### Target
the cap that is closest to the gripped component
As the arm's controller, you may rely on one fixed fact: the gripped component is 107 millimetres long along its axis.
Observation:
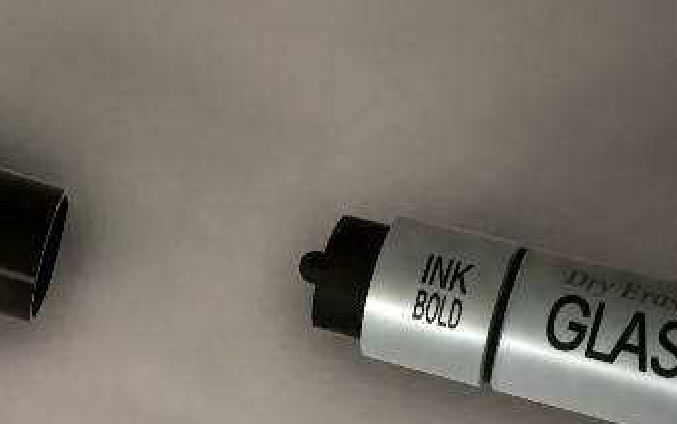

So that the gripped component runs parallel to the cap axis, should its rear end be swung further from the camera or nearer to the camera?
Further
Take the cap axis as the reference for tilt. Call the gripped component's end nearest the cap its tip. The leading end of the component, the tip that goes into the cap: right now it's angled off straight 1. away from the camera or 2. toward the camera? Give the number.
1
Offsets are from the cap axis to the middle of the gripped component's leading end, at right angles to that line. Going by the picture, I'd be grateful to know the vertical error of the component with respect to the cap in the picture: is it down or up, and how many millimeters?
Up, 6.6 mm
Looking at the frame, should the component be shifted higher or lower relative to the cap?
Lower
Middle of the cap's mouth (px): [50, 256]
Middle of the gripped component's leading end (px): [299, 263]
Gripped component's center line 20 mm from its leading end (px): [472, 308]
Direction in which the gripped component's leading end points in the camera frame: [-0.91, -0.26, 0.33]
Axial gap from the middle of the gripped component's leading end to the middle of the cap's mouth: 27.7 mm
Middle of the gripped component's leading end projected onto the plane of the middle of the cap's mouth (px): [65, 200]
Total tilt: 15.2°
